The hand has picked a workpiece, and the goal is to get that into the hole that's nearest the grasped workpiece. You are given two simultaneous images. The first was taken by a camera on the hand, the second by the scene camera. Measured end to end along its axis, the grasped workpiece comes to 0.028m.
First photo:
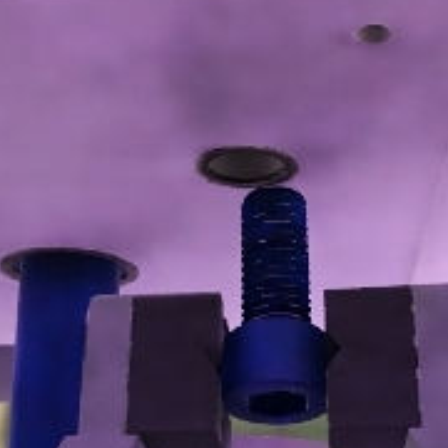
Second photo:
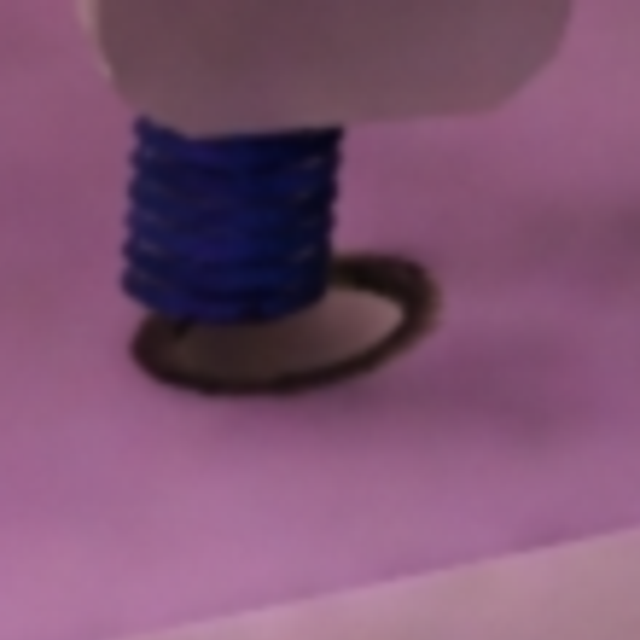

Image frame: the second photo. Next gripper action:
Swing the workpiece's tail end 14° left, pivoting on its leading end. Shift the workpiece 0.22 cm right and 0.36 cm away from the camera. Then guide it straight in.
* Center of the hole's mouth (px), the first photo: [245, 168]
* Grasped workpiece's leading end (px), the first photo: [273, 202]
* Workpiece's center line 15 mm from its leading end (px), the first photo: [274, 305]
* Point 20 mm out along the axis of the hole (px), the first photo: [244, 322]
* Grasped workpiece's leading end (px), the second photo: [224, 287]
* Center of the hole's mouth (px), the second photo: [288, 323]
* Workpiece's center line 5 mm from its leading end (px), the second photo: [234, 169]
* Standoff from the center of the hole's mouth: 0.36 cm
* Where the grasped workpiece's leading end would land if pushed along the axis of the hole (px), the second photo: [238, 369]
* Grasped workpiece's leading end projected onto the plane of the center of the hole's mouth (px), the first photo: [273, 175]

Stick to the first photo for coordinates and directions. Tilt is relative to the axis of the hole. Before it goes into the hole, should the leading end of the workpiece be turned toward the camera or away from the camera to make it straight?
toward

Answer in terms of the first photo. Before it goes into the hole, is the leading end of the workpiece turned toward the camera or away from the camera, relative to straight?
away
